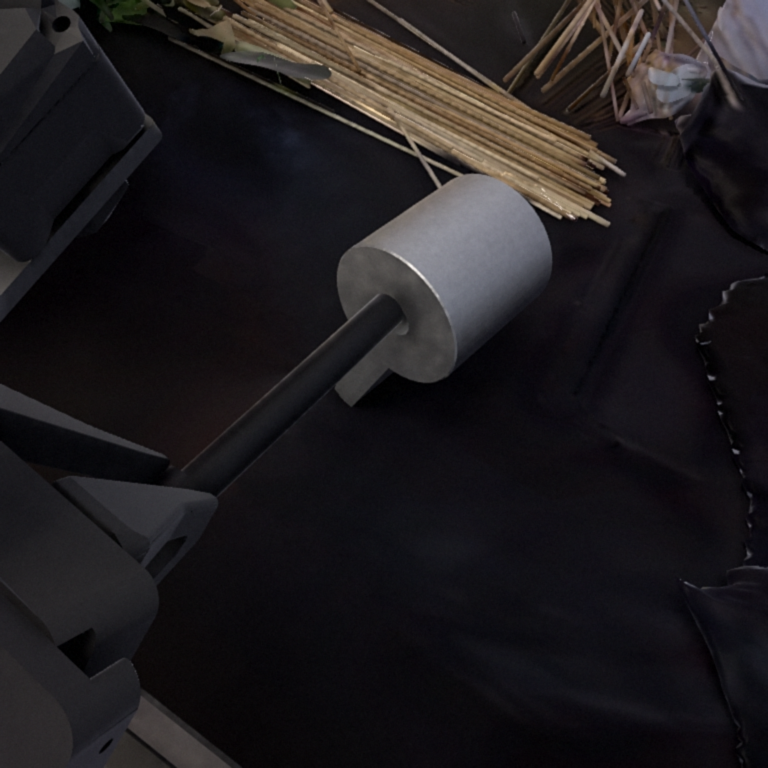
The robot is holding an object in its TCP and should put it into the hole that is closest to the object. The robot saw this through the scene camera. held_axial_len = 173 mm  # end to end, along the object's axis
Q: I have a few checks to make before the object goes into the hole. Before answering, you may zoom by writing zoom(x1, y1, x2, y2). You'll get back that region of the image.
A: zoom(260, 210, 460, 410)
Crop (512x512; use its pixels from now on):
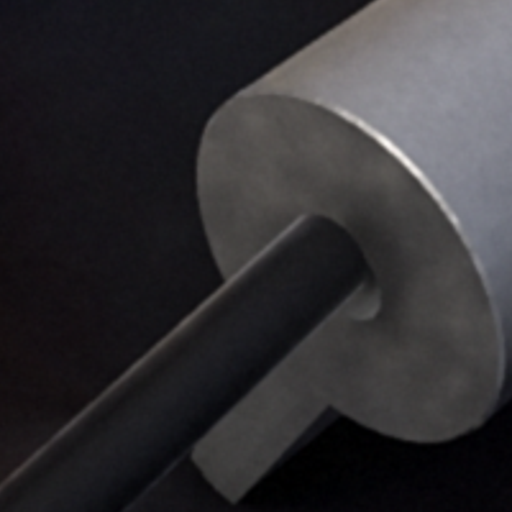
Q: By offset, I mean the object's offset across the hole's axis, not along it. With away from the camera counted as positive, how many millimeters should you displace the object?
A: 10.0 mm
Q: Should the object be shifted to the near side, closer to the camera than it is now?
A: No
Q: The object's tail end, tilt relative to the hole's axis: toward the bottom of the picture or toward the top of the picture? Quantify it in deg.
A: down, 4°
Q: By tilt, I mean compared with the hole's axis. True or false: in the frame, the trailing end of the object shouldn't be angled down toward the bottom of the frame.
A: True
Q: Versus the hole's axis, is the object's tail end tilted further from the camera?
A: no
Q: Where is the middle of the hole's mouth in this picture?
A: (340, 275)
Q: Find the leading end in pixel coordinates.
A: (330, 252)
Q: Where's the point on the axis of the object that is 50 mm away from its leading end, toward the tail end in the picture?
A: (77, 484)
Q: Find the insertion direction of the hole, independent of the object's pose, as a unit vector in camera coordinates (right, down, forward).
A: [0.67, -0.56, 0.49]
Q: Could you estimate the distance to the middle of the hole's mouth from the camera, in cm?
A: 26.6 cm
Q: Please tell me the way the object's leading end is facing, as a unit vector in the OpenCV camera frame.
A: [0.61, -0.61, 0.51]
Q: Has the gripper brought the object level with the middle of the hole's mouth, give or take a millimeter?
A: no
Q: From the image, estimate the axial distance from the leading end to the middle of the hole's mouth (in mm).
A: 5.7 mm
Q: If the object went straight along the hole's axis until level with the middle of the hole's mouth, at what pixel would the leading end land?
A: (358, 231)
